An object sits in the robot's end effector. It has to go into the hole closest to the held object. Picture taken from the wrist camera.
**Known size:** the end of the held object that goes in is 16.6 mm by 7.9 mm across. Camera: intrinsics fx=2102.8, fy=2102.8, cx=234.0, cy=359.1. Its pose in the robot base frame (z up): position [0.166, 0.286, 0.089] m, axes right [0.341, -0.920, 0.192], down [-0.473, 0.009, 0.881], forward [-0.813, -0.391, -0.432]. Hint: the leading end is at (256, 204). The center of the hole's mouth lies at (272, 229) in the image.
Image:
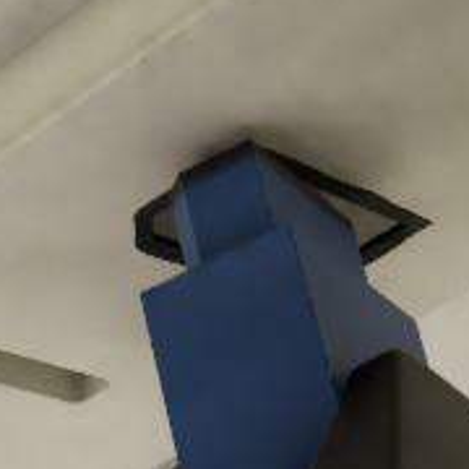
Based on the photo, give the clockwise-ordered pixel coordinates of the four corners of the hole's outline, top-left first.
(129, 232), (244, 156), (409, 226), (297, 292)
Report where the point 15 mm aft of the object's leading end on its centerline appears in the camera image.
(303, 383)
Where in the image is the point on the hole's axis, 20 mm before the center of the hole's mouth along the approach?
(327, 462)
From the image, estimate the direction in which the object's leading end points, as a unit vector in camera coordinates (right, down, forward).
[-0.22, -0.87, 0.44]
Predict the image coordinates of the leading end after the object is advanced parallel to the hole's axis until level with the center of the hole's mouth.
(251, 181)
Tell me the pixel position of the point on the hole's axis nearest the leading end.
(278, 251)
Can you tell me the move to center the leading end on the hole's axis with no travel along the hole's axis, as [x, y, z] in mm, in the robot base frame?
[-6.7, -4.3, 0.0]
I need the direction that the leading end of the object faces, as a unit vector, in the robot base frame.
[-0.01, 0.02, -1.00]
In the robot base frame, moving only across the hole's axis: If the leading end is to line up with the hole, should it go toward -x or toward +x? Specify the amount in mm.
-x, 7 mm
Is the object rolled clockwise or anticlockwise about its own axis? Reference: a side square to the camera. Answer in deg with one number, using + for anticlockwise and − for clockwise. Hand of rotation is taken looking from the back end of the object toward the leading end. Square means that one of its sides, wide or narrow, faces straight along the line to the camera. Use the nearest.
21
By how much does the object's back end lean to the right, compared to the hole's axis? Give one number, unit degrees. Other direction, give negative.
1
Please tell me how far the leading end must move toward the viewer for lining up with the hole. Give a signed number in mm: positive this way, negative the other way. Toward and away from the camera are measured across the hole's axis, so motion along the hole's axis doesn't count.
-8
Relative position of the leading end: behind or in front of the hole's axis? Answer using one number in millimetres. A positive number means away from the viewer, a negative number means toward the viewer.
-8
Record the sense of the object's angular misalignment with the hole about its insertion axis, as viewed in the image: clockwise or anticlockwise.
clockwise
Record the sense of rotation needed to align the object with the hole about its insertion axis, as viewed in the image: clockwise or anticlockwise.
anticlockwise
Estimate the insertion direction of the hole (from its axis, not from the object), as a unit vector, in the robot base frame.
[0.00, 0.00, -1.00]
